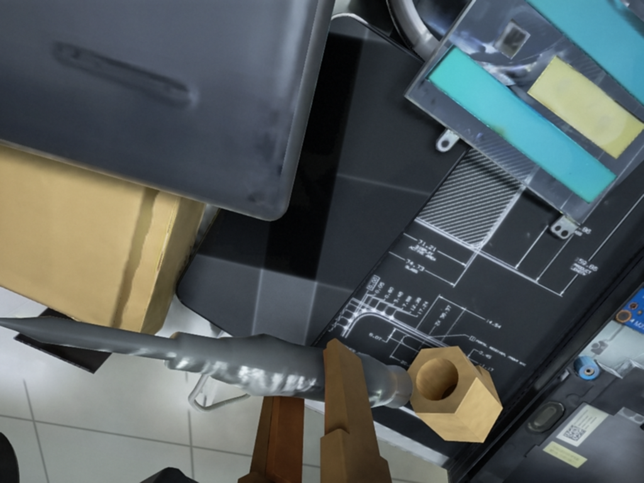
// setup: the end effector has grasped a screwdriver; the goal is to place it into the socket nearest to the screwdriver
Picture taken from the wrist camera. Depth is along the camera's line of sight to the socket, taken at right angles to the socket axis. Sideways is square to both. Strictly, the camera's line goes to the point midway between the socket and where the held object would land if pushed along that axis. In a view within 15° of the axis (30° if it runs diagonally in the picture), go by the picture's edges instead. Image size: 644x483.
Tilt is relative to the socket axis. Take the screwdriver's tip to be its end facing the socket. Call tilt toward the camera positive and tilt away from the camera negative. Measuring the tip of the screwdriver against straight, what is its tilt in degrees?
-15°
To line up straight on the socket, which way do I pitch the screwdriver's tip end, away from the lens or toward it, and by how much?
Toward the lens, 15°
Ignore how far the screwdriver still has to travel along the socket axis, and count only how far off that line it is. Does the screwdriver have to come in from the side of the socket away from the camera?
Yes
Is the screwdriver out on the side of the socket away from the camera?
Yes
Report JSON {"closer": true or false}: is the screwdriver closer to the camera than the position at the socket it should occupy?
{"closer": false}
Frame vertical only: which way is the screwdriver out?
Toward the bottom
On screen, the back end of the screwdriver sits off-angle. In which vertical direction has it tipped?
Down
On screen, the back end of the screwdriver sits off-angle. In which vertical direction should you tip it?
Up
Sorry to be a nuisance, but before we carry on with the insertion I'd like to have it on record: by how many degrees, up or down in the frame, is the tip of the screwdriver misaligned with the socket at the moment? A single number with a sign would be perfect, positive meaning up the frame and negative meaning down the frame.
+14°
